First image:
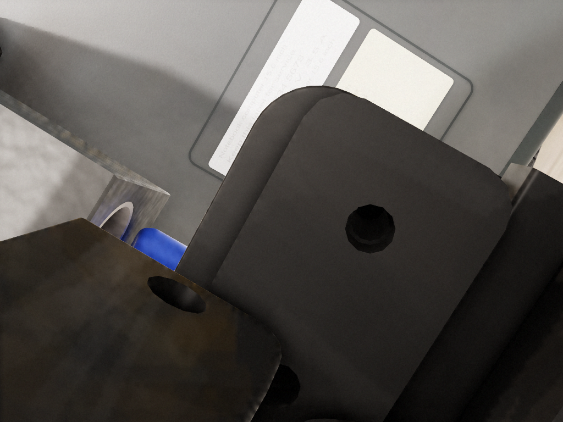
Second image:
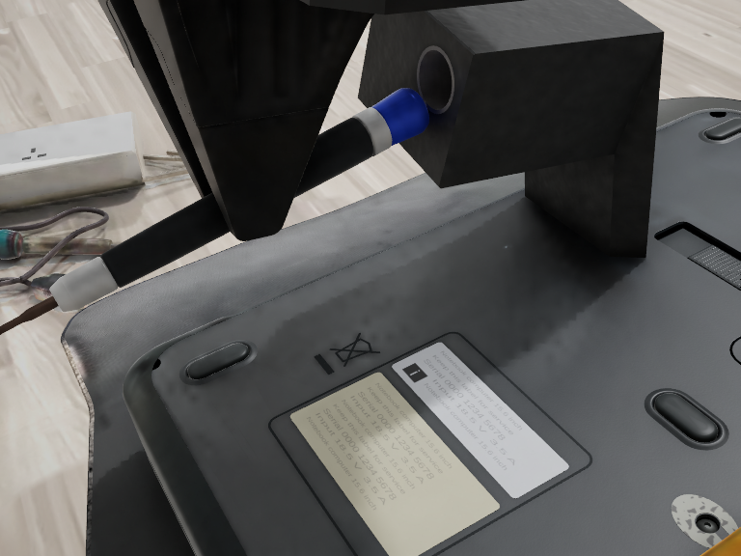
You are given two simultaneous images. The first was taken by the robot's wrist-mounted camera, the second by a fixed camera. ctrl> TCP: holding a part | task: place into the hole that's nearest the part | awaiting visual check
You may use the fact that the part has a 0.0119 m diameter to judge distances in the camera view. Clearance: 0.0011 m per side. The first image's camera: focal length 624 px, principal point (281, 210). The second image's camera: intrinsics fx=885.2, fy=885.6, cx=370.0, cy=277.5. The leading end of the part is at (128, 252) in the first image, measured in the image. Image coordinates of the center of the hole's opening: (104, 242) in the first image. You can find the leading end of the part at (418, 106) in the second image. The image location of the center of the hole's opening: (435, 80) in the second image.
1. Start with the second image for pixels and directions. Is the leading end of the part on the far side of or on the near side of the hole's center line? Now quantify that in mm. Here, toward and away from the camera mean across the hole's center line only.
Far side, 4.6 mm
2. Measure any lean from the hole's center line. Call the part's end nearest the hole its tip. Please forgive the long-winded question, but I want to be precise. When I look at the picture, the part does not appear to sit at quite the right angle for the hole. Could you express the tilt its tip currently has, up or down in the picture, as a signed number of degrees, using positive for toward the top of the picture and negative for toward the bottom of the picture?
+18.0°
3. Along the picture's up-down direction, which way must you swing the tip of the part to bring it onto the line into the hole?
Downward
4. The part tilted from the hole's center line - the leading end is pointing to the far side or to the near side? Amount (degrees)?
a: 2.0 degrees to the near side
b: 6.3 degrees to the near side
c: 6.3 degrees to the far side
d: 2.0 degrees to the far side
b
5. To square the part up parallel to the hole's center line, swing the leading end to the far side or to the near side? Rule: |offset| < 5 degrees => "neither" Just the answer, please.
Far side
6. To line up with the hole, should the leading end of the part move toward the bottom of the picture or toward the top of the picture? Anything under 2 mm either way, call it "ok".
Up
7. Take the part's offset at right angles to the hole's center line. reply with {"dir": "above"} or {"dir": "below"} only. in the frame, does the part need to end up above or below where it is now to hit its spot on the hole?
{"dir": "above"}
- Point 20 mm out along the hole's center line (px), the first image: (205, 305)
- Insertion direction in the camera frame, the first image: [-0.85, -0.52, 0.06]
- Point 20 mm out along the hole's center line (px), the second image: (362, 89)
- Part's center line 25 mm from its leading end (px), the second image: (332, 152)
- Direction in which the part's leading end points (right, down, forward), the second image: [0.83, -0.49, 0.28]
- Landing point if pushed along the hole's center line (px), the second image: (427, 105)
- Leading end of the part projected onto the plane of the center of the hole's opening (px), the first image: (116, 245)
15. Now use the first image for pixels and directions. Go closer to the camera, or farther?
Closer.
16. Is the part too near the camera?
No
